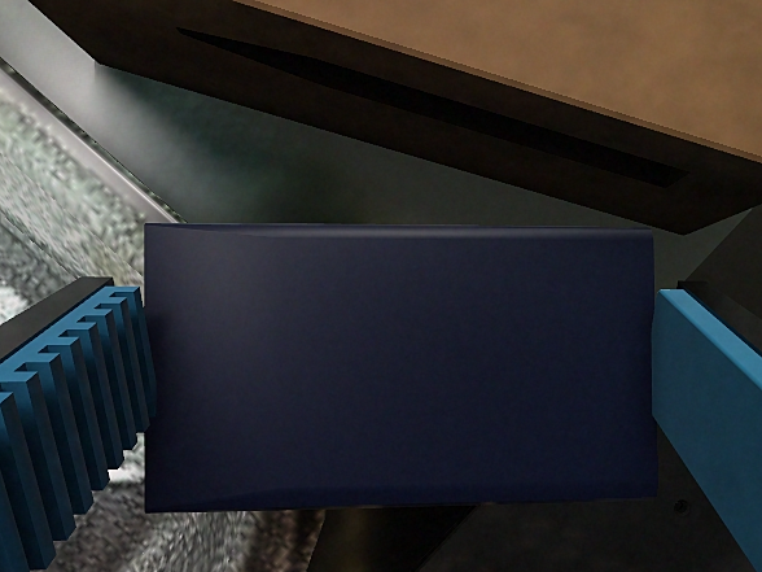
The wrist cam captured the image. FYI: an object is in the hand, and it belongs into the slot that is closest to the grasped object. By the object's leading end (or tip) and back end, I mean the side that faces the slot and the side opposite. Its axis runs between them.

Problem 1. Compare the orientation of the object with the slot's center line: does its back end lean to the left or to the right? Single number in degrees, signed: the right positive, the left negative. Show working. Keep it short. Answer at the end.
Leading end at (403, 225)
30 mm back along its center line: (406, 459)
If it were straight, that would be at (344, 450)
The difference has a component of 61.4 px to the right
At about 7.81 px/mm, that's 61.4 / 7.81 = 7.9 mm
Its back end leans asin(7.9 / 30) = 15° that way, so its leading end points to the left
Final answer: 15
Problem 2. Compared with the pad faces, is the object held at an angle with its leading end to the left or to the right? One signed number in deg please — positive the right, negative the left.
0
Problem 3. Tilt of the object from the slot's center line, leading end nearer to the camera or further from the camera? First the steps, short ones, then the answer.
If it were straight, the object would be seen about 81° from end-on
It's seen about 77° from end-on
Its back end leans 81 - 77 = 4° nearer to the camera, so its leading end points further from the camera
Final answer: Further
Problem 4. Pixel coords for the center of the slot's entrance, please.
(436, 107)
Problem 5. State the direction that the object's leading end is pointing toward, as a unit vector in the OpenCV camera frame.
[-0.01, -1.00, 0.02]
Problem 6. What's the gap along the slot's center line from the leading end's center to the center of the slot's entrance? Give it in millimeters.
15.9 mm
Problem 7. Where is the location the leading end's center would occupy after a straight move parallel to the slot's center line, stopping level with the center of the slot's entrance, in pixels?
(435, 105)
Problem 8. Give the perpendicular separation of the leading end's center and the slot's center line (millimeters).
0.9 mm
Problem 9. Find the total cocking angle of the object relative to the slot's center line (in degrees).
16 degrees
